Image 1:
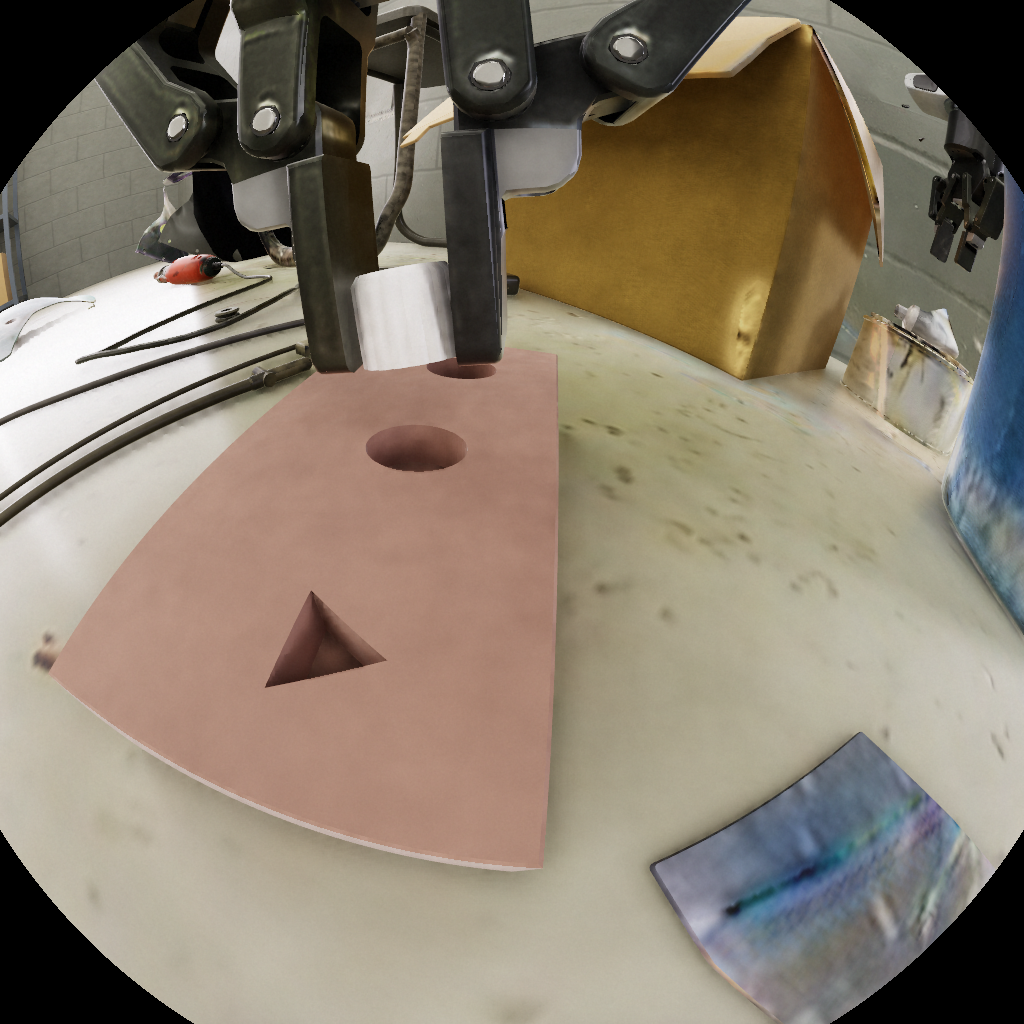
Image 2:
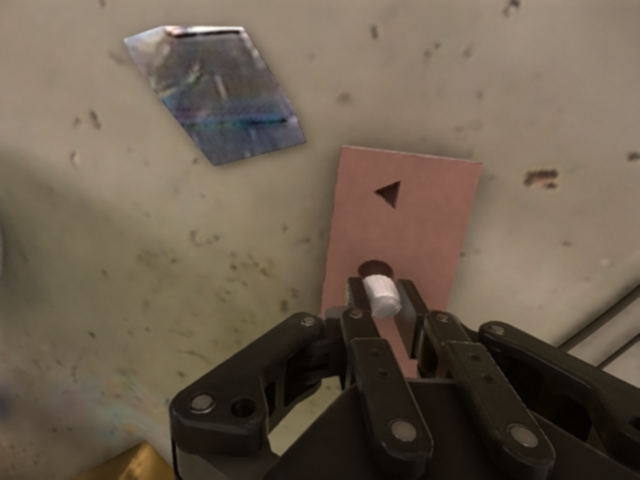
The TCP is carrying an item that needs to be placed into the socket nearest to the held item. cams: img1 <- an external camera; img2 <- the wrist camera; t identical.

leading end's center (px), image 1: (415, 357)
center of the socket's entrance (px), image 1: (416, 446)
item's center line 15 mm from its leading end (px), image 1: (402, 273)
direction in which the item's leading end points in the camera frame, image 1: [0.09, 0.83, 0.54]
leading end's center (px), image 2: (376, 288)
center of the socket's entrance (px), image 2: (375, 274)
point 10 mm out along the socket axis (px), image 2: (375, 282)
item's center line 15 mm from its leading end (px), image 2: (383, 305)
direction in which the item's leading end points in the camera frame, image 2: [-0.07, -0.41, 0.91]
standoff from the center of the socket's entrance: 18.4 mm
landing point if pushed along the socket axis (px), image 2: (375, 274)
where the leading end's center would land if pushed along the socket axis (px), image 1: (416, 446)
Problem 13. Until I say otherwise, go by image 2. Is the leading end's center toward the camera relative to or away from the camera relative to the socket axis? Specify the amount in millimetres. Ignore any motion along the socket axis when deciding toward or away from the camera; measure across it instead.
toward, 0.3 mm
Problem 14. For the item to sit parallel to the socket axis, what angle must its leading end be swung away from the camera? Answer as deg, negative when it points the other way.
8
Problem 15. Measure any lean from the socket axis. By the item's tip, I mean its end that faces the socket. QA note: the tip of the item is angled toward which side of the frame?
Left
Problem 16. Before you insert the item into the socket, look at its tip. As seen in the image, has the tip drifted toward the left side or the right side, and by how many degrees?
The left side, 11 degrees
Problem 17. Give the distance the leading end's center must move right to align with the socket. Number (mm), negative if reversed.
0.0
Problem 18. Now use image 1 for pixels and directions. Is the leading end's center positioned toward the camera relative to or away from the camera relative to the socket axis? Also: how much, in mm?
toward, 0.3 mm
